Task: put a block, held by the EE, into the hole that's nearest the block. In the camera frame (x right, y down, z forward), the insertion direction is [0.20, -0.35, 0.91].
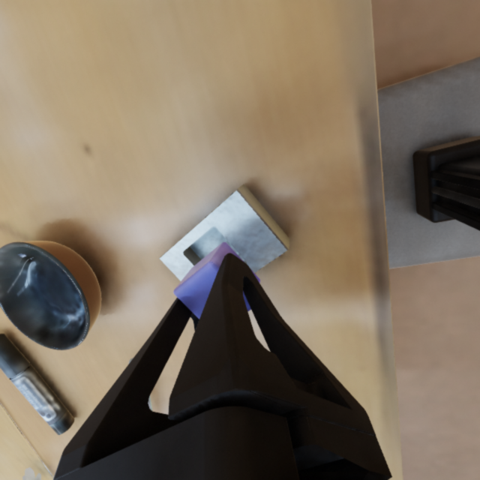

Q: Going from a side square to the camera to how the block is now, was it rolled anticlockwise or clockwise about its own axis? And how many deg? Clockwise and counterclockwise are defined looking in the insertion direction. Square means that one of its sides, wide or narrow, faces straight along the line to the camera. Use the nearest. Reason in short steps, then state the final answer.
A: Across its leading end, its midline runs from (207, 254) to (243, 292)
Square to the camera, that would run from (201, 261) to (249, 285)
So it's rolled about 23° clockwise
Answer: Clockwise, 23°

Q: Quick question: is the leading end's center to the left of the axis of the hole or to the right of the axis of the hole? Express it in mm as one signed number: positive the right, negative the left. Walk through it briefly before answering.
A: Leading end at (225, 273), hole at (214, 258)
Gap along the axis ≈ 15.8 mm
Pushed straight in, it lands at (232, 261)
Its miss has a component of 17.7 px to the right
Scale that way ≈ 1.55 px/mm
Offset = 17.7 / 1.55 = 11.4 mm
Answer: 11.4
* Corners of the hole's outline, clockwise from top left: (181, 252), (214, 225), (248, 264), (214, 288)
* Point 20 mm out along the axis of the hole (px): (203, 273)
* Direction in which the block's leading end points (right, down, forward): [0.19, -0.35, 0.92]
